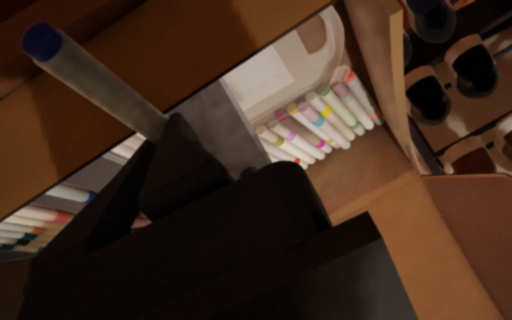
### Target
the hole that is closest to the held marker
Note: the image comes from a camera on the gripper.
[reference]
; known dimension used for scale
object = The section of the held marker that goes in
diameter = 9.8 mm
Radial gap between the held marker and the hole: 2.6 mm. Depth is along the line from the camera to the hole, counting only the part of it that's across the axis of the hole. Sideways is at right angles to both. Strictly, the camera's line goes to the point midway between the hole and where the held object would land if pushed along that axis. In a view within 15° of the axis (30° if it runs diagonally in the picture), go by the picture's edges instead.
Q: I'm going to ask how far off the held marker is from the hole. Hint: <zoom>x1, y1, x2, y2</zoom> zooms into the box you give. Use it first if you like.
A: <zoom>200, 140, 300, 240</zoom>
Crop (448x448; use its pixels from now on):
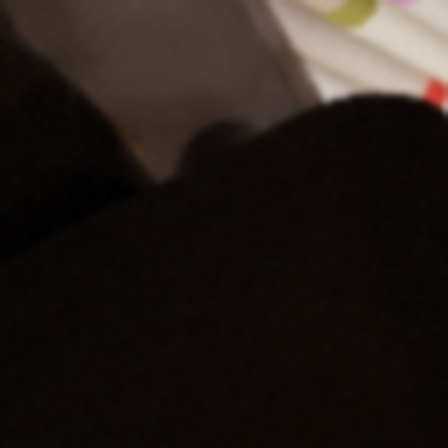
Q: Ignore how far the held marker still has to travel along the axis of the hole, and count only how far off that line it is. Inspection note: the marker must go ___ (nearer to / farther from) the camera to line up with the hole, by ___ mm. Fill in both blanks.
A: Nearer to, 4.6 mm
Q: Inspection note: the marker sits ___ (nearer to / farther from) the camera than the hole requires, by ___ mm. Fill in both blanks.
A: Farther from, 4.6 mm
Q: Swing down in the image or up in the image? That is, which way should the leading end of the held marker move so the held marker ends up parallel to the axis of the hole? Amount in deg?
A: Unclear from this view: probably between 20 deg up and 11 deg down. A closer look or another angle would help.
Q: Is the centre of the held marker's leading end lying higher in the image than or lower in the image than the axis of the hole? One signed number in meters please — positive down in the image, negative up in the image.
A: 0.0059
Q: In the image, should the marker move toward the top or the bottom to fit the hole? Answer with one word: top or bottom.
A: top
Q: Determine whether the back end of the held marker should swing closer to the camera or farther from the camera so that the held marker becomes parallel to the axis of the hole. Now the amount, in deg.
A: Unclear from this view: probably between 21 deg closer and 10 deg farther. A closer look or another angle would help.
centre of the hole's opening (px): (230, 179)
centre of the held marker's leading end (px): (107, 170)
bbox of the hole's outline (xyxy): [172, 119, 288, 240]
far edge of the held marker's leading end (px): (73, 152)
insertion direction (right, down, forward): [0.36, 0.25, 0.90]
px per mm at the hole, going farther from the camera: 7.5
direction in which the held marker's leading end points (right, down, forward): [0.29, 0.31, 0.91]
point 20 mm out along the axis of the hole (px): (164, 142)
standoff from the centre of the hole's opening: 0.0201 m
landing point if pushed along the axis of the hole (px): (177, 206)
